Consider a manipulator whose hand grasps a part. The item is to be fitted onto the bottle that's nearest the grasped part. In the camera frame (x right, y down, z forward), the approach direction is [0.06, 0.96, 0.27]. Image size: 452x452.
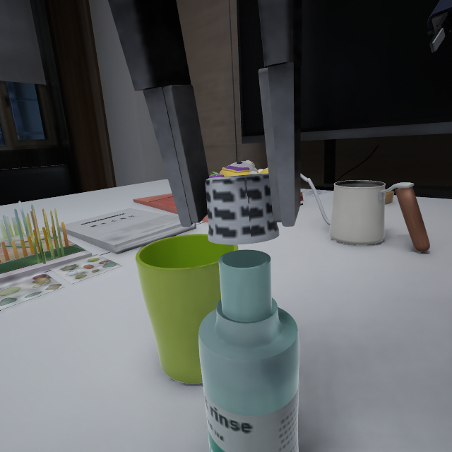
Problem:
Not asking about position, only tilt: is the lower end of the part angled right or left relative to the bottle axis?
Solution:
right
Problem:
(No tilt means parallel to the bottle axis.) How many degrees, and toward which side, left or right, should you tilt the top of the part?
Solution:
2 degrees, right
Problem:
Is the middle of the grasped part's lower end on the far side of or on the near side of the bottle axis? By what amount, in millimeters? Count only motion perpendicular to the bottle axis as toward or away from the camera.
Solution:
far side, 3.4 mm
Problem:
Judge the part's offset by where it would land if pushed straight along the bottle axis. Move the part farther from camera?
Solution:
No
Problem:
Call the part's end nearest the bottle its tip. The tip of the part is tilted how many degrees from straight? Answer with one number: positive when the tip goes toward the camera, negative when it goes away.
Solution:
+6°
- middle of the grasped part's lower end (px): (243, 236)
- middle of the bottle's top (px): (244, 258)
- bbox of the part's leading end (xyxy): [208, 229, 279, 244]
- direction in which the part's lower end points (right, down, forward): [0.08, 0.98, 0.17]
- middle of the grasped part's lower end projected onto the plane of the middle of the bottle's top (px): (244, 255)
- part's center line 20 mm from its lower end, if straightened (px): (241, 184)
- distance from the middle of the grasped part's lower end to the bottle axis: 3.4 mm
